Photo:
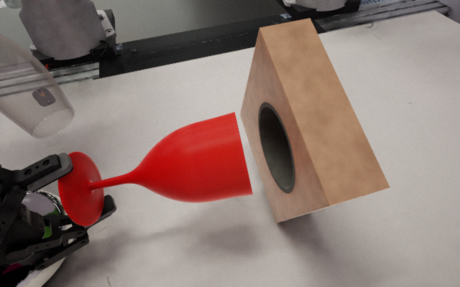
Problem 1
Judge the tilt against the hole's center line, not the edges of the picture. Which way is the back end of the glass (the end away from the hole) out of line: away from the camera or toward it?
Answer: Away from the camera
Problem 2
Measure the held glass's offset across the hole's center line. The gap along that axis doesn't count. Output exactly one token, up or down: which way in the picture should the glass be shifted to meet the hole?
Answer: down
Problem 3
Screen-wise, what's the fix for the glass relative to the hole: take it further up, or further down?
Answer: Take it further down on the screen.
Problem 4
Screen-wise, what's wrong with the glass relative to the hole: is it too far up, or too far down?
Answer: It's too far up on the screen.
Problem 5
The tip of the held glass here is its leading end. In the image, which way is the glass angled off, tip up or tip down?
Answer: Tip down
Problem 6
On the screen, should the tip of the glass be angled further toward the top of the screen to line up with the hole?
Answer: Yes
